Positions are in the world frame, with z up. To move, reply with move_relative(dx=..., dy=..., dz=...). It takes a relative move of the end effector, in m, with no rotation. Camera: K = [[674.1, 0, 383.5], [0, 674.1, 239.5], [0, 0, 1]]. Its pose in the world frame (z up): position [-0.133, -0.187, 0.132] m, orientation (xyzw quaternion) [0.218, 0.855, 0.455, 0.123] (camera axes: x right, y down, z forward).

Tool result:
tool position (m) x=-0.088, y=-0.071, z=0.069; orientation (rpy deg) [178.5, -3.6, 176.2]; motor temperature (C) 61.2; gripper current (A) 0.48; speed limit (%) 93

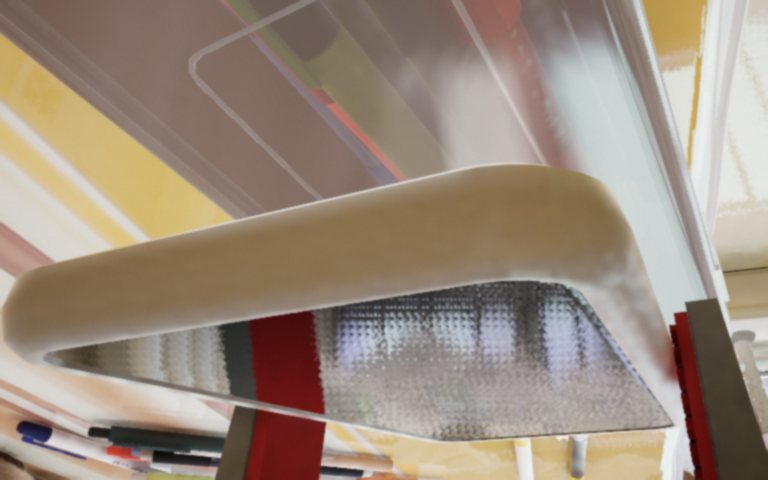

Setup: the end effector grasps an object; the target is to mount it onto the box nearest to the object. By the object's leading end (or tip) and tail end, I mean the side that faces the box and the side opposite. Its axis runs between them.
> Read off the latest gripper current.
0.48 A
